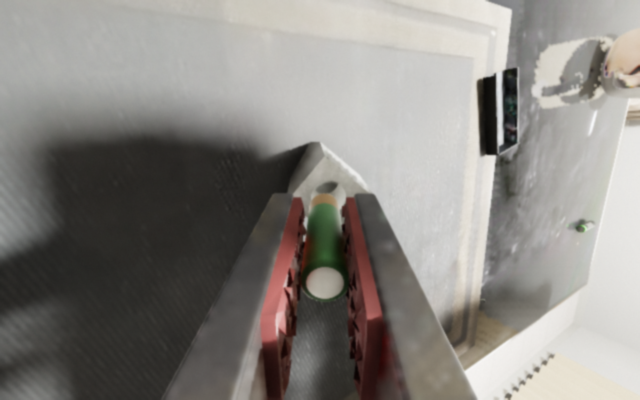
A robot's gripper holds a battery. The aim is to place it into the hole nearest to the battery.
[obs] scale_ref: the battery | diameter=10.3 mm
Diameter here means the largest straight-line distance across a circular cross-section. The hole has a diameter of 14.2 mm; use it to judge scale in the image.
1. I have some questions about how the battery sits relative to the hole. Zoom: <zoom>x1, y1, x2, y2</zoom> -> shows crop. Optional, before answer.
<zoom>270, 150, 390, 270</zoom>
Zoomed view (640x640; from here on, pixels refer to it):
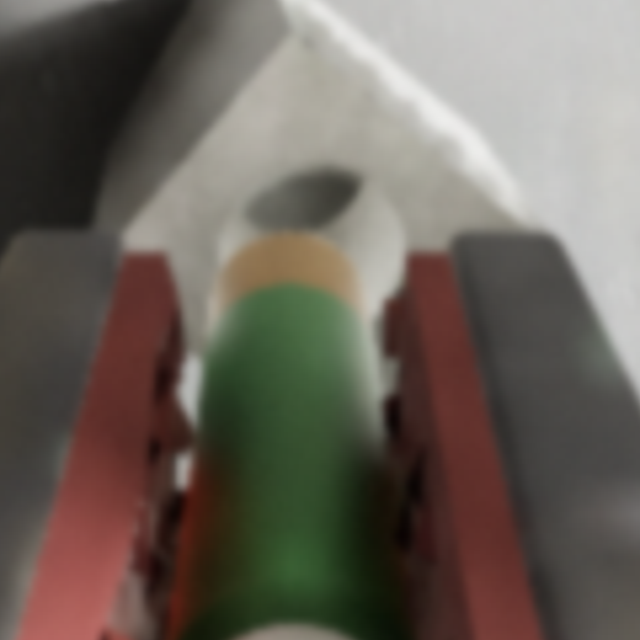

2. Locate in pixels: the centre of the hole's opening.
[312, 254]

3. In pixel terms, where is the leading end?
[289, 297]

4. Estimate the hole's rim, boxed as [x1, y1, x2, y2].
[219, 164, 404, 340]

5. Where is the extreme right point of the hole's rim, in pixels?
[404, 236]

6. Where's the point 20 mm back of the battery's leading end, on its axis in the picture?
[290, 430]

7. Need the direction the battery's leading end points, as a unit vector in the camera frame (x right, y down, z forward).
[0.01, -0.34, 0.94]

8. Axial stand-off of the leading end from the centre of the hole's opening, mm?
14.6 mm

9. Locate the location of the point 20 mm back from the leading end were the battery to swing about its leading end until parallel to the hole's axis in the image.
[311, 429]

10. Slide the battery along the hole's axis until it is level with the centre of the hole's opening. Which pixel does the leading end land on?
[277, 229]

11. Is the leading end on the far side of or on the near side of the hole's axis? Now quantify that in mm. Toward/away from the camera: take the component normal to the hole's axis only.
near side, 2.5 mm

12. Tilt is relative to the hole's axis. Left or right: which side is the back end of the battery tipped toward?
Left

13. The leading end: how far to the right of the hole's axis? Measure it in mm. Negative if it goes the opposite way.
-2.2

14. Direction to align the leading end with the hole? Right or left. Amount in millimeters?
right, 2.2 mm
